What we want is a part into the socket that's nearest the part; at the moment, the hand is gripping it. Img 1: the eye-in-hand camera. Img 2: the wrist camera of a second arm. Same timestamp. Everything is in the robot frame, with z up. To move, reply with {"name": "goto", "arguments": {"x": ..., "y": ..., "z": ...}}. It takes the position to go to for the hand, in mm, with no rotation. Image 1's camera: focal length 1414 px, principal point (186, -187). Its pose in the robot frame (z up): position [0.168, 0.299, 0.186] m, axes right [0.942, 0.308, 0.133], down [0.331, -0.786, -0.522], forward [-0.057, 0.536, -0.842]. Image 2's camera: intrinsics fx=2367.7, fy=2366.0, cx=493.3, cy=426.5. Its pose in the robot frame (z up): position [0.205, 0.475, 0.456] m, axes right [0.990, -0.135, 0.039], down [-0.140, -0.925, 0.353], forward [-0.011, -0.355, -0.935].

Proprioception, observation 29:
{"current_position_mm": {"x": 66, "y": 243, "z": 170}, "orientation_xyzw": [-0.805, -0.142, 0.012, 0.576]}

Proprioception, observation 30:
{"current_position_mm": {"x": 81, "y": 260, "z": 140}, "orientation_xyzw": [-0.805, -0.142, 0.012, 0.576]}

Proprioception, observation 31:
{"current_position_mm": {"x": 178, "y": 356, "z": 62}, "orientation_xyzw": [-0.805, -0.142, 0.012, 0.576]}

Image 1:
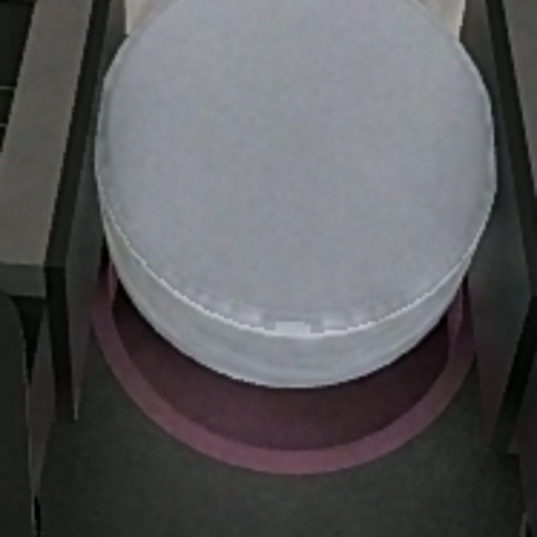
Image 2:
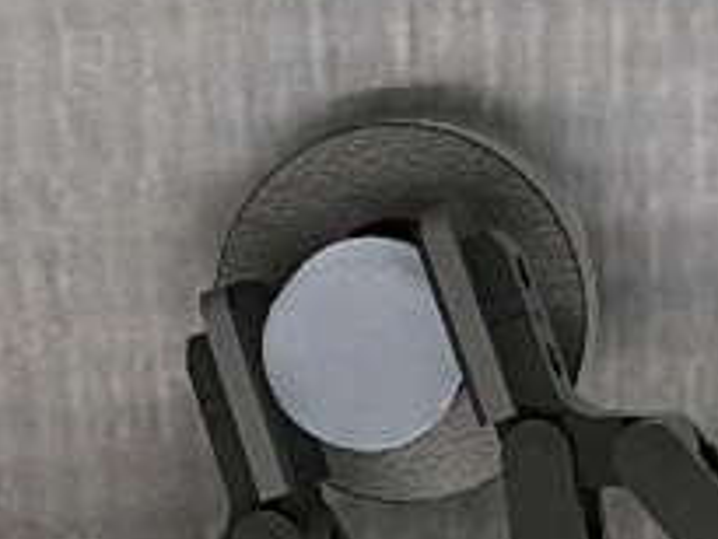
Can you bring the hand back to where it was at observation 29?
{"name": "goto", "arguments": {"x": 66, "y": 243, "z": 170}}
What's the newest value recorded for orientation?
[-0.805, -0.142, 0.012, 0.576]
